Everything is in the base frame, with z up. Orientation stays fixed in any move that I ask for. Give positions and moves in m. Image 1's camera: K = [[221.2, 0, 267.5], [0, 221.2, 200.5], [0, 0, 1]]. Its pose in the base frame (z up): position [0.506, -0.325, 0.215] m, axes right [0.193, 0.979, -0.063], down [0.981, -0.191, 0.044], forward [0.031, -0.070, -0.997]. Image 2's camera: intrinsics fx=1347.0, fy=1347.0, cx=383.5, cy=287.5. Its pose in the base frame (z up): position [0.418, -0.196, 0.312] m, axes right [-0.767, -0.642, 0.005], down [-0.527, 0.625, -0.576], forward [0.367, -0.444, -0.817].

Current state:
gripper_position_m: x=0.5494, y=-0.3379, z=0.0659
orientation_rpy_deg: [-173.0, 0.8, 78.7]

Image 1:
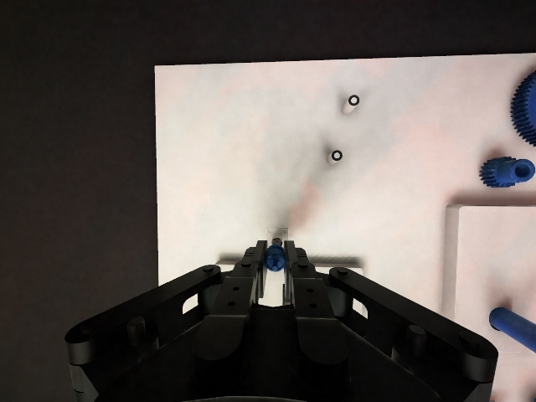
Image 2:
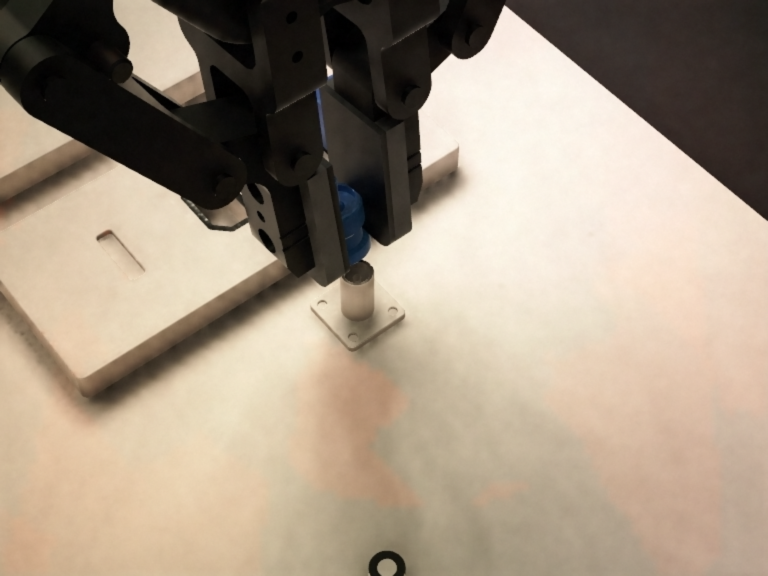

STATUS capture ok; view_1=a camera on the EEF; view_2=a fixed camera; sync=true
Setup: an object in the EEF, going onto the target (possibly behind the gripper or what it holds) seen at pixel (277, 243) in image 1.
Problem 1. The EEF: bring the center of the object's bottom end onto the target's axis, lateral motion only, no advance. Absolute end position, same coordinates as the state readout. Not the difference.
x=0.5429, y=-0.3358, z=0.0659

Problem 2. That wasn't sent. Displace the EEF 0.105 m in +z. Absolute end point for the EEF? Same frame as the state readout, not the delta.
x=0.5494, y=-0.3379, z=0.1709
